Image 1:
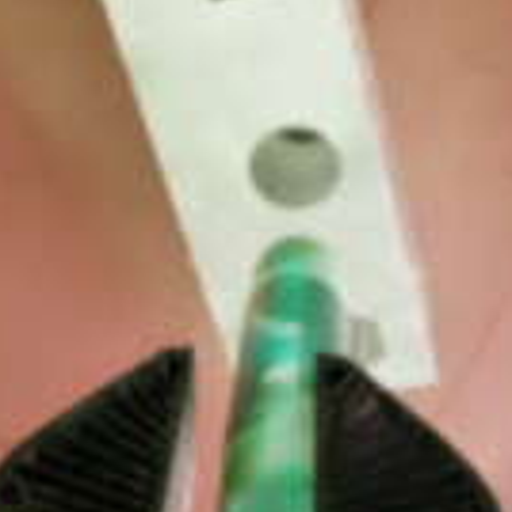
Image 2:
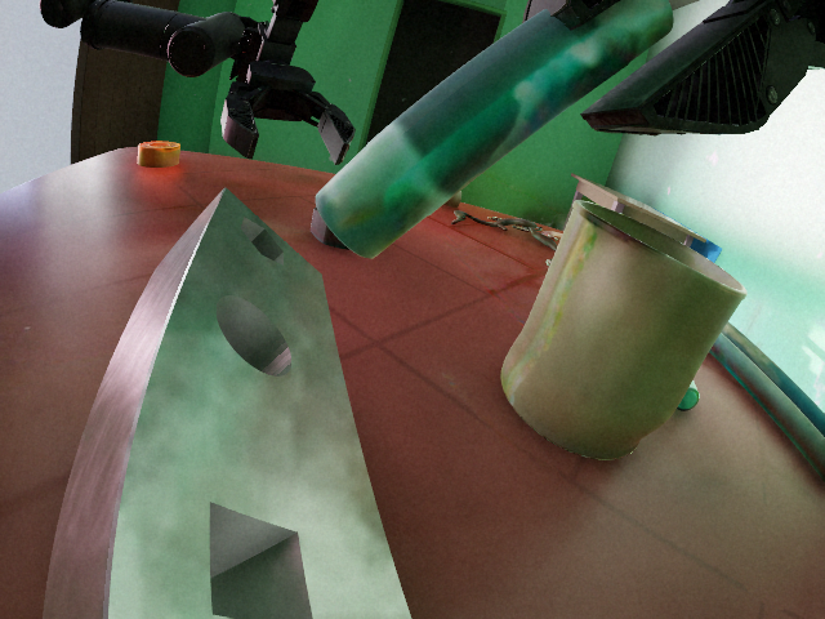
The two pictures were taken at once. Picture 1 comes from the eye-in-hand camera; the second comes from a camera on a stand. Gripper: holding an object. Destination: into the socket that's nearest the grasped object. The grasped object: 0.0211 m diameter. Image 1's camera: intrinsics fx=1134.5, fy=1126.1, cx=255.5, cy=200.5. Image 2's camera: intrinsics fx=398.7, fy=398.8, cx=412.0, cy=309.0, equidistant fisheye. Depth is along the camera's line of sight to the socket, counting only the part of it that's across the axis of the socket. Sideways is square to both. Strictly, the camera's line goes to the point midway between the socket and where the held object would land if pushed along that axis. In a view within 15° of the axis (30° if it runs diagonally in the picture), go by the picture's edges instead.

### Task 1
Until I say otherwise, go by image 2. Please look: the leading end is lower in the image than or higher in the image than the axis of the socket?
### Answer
Higher

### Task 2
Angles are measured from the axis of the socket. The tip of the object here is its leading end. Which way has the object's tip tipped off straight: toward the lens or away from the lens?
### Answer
Away from the lens, by 8°.

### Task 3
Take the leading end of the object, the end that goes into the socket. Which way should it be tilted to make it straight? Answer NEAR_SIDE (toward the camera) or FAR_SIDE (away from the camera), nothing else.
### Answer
NEAR_SIDE

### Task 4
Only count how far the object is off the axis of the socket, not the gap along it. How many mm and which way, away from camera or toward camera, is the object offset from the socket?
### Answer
12.4 mm away from the camera.

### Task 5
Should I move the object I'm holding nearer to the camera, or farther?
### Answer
I should move it nearer.
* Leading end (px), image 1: (298, 276)
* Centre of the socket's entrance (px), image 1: (294, 168)
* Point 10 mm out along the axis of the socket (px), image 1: (292, 186)
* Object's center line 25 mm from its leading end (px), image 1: (296, 325)
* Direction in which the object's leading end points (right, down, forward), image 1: [0.06, -0.33, 0.94]
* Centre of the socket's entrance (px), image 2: (255, 334)
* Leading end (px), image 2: (344, 227)
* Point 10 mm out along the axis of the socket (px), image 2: (285, 305)
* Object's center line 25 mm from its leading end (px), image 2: (428, 154)
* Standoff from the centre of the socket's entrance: 28.4 mm
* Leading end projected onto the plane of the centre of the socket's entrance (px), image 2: (260, 305)
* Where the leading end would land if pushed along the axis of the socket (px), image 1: (304, 216)
